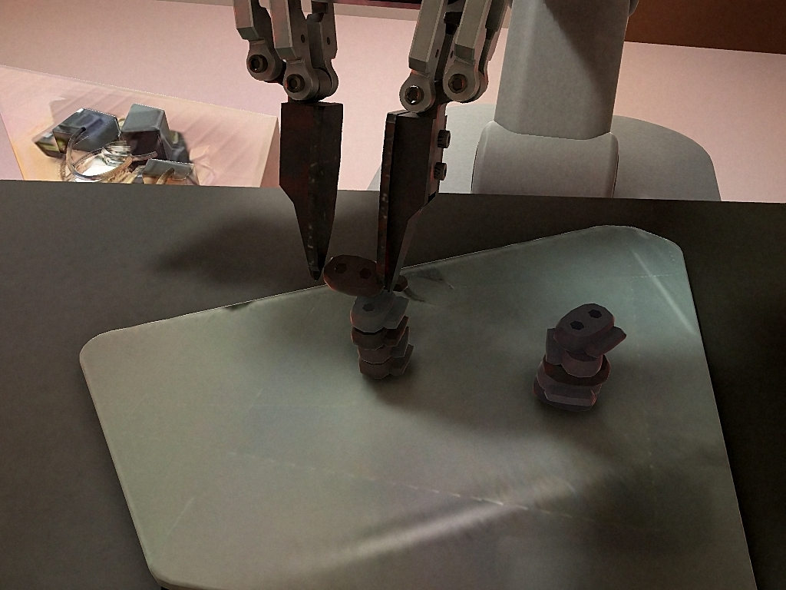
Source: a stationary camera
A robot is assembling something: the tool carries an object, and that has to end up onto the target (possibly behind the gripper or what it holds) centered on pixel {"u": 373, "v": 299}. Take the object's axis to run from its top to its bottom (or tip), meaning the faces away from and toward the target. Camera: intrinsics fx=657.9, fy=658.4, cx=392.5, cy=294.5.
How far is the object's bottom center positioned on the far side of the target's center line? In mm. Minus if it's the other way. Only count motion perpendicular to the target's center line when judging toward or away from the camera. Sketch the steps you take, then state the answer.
Bottom at (356, 280), target at (373, 299)
Gap along the axis ≈ 6.0 mm
Pushed straight on, it lands at (357, 293)
Its miss has a component of 6.6 px away from the camera
Scale that way ≈ 1.8 px/mm
Offset = 6.6 / 1.8 = 3.7 mm
Answer: +3.7
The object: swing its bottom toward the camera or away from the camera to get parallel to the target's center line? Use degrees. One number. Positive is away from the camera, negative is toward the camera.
-23
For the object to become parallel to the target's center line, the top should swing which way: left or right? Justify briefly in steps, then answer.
Bottom at (356, 280)
10 mm back along its center line: (351, 267)
If it were straight, that would be at (355, 258)
The difference has a component of 4.1 px left
At about 2.93 px/mm, that's 4.1 / 2.93 = 1.4 mm
Its top leans asin(1.4 / 10) = 8° that way, so its bottom points right
Answer: Right
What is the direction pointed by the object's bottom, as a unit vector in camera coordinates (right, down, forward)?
[0.13, 0.45, 0.88]
